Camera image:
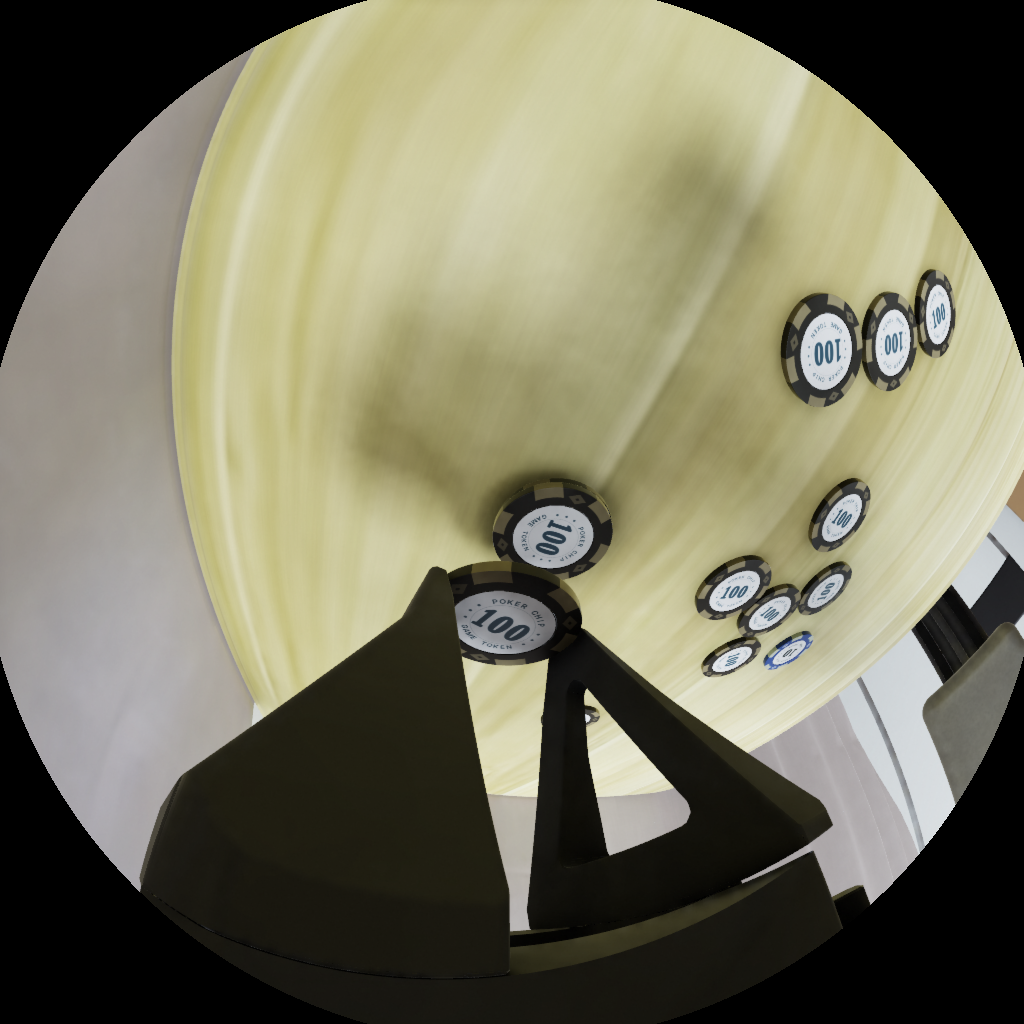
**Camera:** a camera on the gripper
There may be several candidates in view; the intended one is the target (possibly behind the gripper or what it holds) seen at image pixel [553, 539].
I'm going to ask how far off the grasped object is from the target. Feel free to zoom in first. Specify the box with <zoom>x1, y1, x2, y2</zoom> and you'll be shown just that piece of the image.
<zoom>340, 420, 690, 770</zoom>
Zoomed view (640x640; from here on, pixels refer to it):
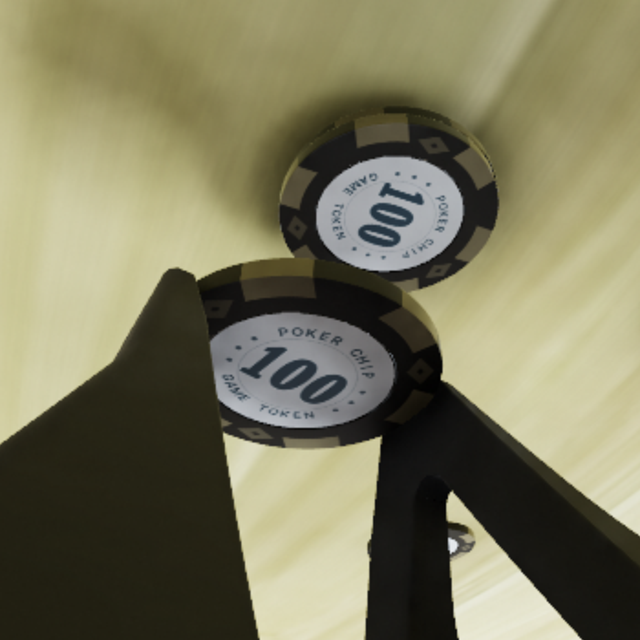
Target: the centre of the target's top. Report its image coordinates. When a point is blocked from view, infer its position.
(390, 218)
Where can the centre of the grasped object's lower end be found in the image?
(298, 359)
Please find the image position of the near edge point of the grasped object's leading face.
(284, 256)
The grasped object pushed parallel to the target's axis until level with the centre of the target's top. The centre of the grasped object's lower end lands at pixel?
(302, 211)
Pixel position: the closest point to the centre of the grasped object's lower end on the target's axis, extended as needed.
(408, 364)
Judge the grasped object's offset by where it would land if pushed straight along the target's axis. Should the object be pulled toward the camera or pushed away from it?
pushed
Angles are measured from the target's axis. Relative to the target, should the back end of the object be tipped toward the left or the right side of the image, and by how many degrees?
Toward the right side, 2 degrees
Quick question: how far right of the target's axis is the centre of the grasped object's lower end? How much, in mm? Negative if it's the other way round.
-16
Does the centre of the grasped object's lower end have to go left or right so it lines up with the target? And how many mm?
right, 16 mm
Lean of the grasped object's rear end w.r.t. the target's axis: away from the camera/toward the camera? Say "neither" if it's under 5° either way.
neither
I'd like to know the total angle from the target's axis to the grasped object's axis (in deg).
2°
